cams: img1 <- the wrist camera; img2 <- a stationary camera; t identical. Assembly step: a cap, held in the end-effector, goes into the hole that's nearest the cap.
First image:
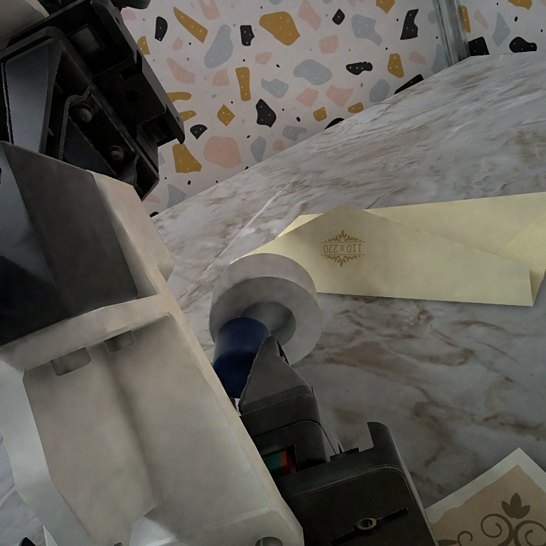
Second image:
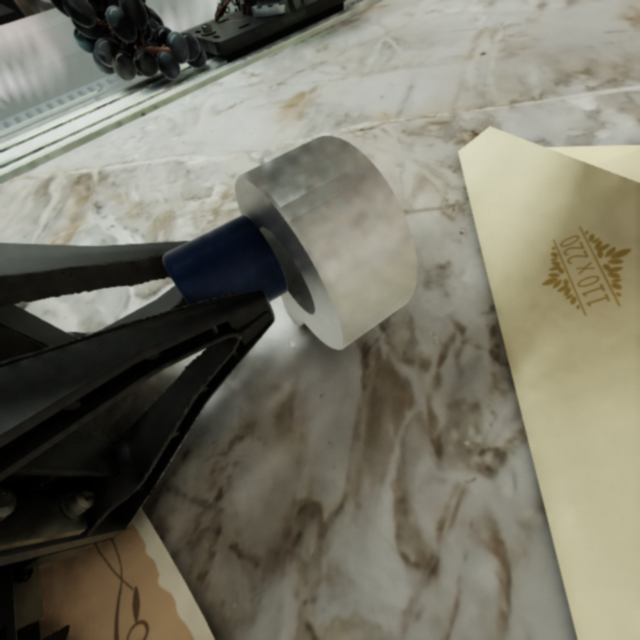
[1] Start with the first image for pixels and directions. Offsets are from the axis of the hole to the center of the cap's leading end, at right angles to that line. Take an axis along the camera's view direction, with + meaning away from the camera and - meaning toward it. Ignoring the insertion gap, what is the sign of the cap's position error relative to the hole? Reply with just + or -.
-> +

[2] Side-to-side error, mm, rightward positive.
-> -10 mm

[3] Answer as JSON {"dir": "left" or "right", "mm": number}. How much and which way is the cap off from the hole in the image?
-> {"dir": "left", "mm": 10}

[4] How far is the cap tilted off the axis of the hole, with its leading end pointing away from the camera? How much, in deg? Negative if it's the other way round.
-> 2

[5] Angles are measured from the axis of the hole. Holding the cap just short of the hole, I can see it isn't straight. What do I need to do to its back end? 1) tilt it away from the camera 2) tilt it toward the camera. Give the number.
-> 1
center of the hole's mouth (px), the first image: (266, 326)
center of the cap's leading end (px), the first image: (243, 340)
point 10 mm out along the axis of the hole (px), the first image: (266, 339)
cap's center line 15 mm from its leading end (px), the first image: (243, 360)
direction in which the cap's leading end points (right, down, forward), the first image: [-0.04, -0.44, 0.90]
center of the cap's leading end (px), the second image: (264, 255)
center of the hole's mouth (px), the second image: (286, 273)
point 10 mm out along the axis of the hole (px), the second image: (256, 291)
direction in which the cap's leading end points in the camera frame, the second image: [0.81, -0.53, 0.24]
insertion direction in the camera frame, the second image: [0.81, -0.54, 0.22]
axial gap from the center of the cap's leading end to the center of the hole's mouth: 1 mm
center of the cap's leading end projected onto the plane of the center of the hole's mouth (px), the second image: (267, 254)
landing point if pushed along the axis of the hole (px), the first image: (243, 339)
